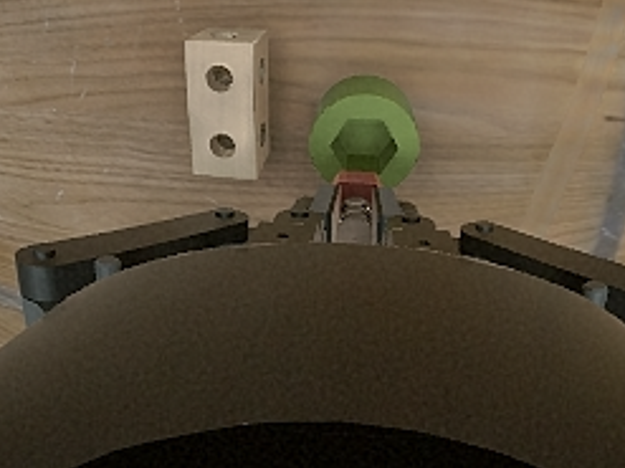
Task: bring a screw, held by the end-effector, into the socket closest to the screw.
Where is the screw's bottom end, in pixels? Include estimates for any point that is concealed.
(356, 198)
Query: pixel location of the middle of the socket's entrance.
(364, 147)
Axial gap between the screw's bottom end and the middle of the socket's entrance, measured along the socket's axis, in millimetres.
Can't tell exactly at this size: about 19 to 41 mm. A closer look would settle it.
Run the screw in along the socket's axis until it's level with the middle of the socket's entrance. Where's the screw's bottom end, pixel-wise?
(357, 171)
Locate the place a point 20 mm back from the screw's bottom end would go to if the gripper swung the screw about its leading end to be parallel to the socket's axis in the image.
(354, 227)
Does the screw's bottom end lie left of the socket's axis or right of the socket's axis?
left
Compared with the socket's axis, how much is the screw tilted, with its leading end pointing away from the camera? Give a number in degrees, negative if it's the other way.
7
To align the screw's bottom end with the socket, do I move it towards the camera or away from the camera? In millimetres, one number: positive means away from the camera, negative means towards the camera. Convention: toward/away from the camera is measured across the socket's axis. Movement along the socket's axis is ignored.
-11
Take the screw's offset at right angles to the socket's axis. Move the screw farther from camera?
No
